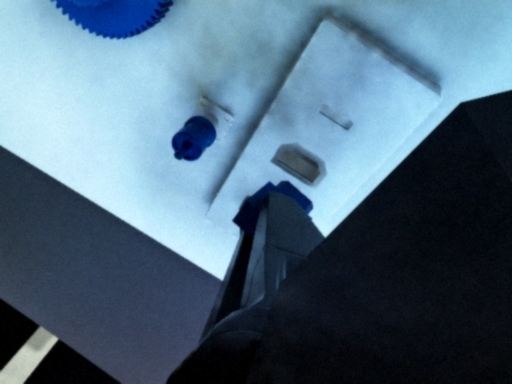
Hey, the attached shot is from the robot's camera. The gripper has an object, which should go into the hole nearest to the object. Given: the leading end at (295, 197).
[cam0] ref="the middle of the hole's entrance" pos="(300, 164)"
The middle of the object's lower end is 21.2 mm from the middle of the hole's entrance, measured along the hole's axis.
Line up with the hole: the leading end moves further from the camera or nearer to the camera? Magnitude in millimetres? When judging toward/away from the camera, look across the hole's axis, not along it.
1.2 mm nearer
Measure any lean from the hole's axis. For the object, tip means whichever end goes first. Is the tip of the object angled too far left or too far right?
Too far right
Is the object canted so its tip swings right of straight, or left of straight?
Right
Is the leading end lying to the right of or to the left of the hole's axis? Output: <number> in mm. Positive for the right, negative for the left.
+3.0
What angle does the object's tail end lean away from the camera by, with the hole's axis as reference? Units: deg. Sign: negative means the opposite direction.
-4
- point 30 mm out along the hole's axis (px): (283, 205)
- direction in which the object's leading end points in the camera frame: [0.50, -0.42, 0.76]
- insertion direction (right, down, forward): [0.31, -0.57, 0.76]
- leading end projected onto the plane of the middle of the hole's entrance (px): (306, 168)
